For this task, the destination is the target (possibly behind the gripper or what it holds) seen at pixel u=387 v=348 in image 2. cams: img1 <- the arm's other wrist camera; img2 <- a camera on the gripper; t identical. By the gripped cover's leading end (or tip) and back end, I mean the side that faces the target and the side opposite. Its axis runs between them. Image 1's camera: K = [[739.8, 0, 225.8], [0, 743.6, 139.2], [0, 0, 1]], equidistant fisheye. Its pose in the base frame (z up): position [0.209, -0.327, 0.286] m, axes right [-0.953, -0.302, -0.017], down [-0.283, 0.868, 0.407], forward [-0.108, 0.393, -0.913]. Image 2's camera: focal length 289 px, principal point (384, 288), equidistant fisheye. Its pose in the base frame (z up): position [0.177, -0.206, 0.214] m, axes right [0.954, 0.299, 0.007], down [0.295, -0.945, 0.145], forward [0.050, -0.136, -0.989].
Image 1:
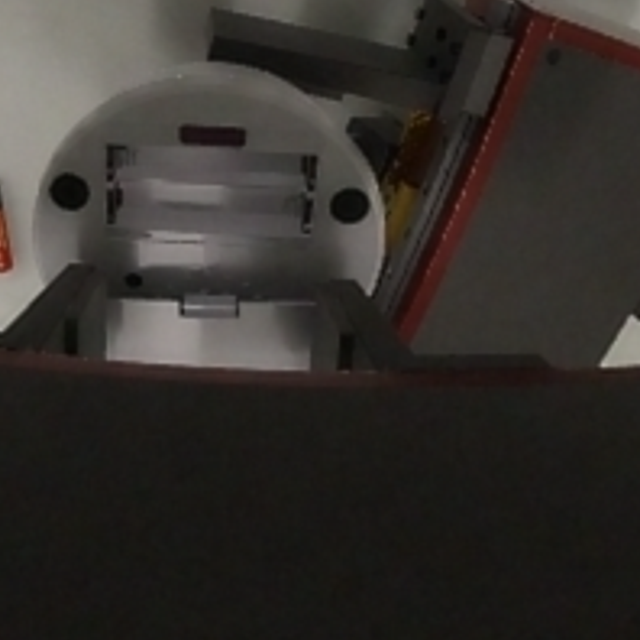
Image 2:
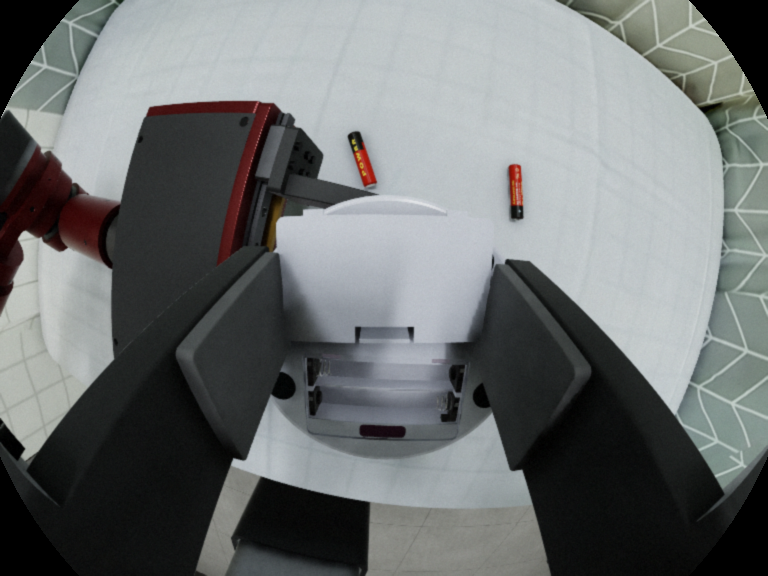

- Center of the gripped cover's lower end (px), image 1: (210, 298)
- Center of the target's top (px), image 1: (206, 254)
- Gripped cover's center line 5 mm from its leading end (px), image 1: (209, 308)
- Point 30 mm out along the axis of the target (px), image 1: (200, 333)
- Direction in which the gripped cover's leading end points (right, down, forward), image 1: [0.02, -0.31, 0.95]
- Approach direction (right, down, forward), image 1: [0.02, -0.41, 0.91]
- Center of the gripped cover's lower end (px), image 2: (384, 321)
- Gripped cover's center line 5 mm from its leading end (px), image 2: (384, 328)
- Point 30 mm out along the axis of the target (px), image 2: (390, 402)
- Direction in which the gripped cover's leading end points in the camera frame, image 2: [-0.01, -0.25, 0.97]
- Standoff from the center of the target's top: 4.8 mm
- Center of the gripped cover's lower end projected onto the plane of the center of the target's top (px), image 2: (384, 316)
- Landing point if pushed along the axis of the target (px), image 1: (211, 286)
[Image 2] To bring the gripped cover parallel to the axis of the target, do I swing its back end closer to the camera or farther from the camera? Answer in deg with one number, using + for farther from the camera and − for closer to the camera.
-6
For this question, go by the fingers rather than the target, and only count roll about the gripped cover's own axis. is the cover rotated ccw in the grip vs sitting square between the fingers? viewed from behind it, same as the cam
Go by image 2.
yes
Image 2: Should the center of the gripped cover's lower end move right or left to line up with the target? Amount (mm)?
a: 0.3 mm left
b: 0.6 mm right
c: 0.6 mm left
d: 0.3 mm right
b
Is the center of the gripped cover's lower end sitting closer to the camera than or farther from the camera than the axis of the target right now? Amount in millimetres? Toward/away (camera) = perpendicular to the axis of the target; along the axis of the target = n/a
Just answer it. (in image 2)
9.4 mm closer
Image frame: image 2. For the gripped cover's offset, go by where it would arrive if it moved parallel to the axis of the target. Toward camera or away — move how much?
9.4 mm away from the camera.
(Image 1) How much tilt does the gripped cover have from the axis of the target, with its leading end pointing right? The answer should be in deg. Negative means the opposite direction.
0
